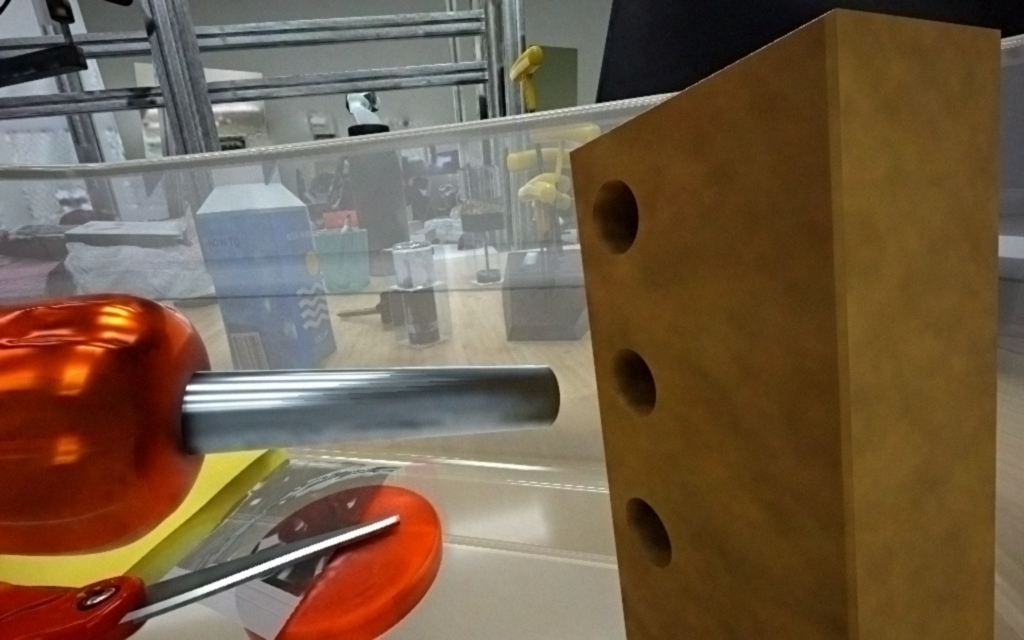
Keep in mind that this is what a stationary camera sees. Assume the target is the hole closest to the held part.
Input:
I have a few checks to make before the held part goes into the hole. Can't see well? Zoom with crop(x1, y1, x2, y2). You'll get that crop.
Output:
crop(280, 170, 690, 580)
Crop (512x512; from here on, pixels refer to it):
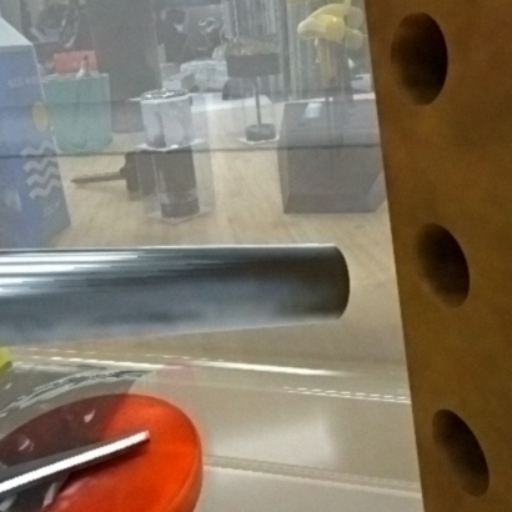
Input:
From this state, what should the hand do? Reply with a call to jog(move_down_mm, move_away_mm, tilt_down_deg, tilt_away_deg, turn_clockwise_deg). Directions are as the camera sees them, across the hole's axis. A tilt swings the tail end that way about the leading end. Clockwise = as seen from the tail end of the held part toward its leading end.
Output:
jog(1.9, 0.9, 11, 2, 0)
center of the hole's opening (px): (438, 265)
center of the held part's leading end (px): (333, 281)
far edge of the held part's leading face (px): (318, 286)
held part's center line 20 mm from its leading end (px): (180, 289)
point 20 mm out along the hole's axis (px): (314, 302)
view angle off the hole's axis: 55.3 degrees
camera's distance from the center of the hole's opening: 8.3 cm
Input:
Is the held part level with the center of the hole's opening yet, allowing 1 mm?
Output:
no
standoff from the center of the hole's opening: 17 mm
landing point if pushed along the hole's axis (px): (438, 252)
